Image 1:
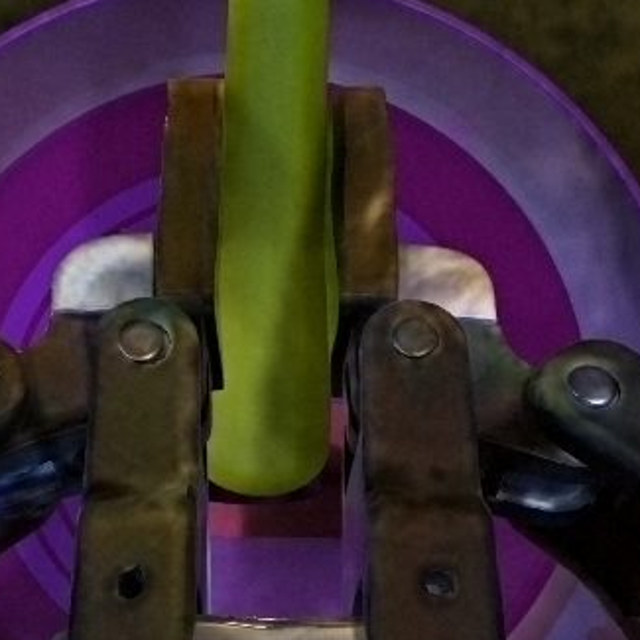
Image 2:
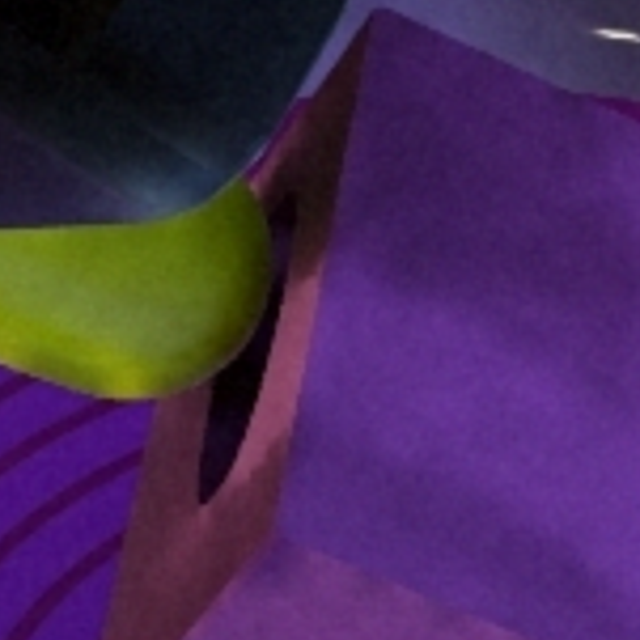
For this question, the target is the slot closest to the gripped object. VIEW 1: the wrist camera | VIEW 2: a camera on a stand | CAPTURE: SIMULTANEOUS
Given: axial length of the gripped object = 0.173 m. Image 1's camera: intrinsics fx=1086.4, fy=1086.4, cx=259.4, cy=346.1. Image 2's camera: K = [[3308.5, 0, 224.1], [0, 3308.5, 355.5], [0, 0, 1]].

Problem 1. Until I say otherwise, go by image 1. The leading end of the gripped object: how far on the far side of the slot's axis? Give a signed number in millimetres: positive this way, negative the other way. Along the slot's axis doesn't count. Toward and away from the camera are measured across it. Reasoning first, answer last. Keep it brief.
Image 1: leading end at (258, 491), slot at (247, 479)
Image 2: leading end at (267, 299), slot at (247, 344)
Let g be the gap along the axis, d the offset away from image 1's camera, and s the offset to the right in image 1
s ≈ 1.9 mm
In image 1 it looks -1.9 mm out along the axis: 0.68 g + 0.73 d - 0.01 s = -1.9
In image 2 it looks 0.0 mm out along the axis: 0.98 g + 0.17 d + 0.15 s = 0.0
Solving: g = 0.2 mm, d = -2.8 mm
=> -2.8

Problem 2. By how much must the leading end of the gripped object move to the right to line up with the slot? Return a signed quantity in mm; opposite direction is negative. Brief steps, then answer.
Leading end at (258, 491), slot at (247, 479)
Gap along the axis ≈ 0.2 mm
Pushed straight in, it lands at (258, 492)
Its miss has a component of 11.0 px to the right
Scale that way ≈ 5.77 px/mm
Offset = 11.0 / 5.77 = 1.9 mm
=> -1.9

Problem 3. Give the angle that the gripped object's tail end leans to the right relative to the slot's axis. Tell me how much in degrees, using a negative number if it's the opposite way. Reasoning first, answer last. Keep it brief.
Leading end at (258, 491)
50 mm back along its center line: (270, 232)
If it were straight, that would be at (265, 253)
The difference has a component of 4.7 px to the right
At about 6.91 px/mm, that's 4.7 / 6.91 = 0.7 mm
Its tail end leans asin(0.7 / 50) = 1° that way, so its leading end points to the left
=> 1

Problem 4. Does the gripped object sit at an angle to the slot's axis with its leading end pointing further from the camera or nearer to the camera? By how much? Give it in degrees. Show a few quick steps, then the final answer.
Leading end at (258, 491)
50 mm back along its center line: (270, 232)
If it were straight, that would be at (265, 253)
The difference has a component of 24.2 px further from the camera
At about 3.96 px/mm, that's 24.2 / 3.96 = 6.1 mm
Its tail end leans asin(6.1 / 50) = 7° that way, so its leading end points nearer to the camera
=> nearer, 7°
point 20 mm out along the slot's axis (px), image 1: (249, 395)
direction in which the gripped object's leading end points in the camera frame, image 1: [-0.04, 0.84, 0.55]
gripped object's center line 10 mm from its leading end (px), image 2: (125, 250)
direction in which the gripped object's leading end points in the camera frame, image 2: [0.94, 0.32, 0.12]
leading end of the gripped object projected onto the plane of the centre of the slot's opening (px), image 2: (269, 300)
